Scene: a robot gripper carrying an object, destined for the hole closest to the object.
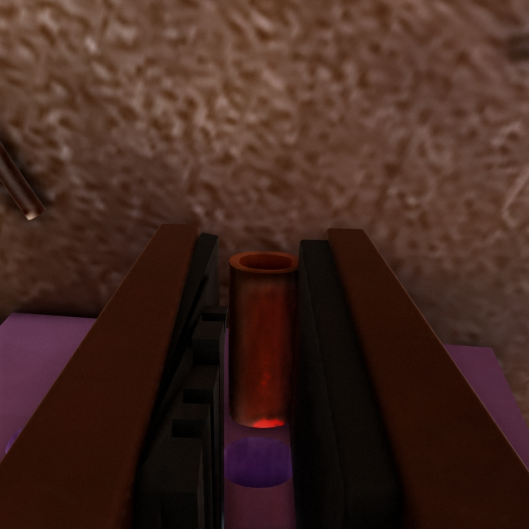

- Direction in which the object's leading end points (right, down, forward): [-0.03, 0.93, 0.37]

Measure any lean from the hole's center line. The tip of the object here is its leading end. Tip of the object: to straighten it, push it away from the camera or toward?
Away

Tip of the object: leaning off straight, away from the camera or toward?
Toward
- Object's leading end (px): [261, 410]
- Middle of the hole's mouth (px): [258, 461]
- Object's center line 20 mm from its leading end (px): [266, 266]
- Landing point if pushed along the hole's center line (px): [260, 461]
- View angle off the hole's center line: 42°
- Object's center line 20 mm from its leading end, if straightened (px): [265, 275]
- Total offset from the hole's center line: 0 mm
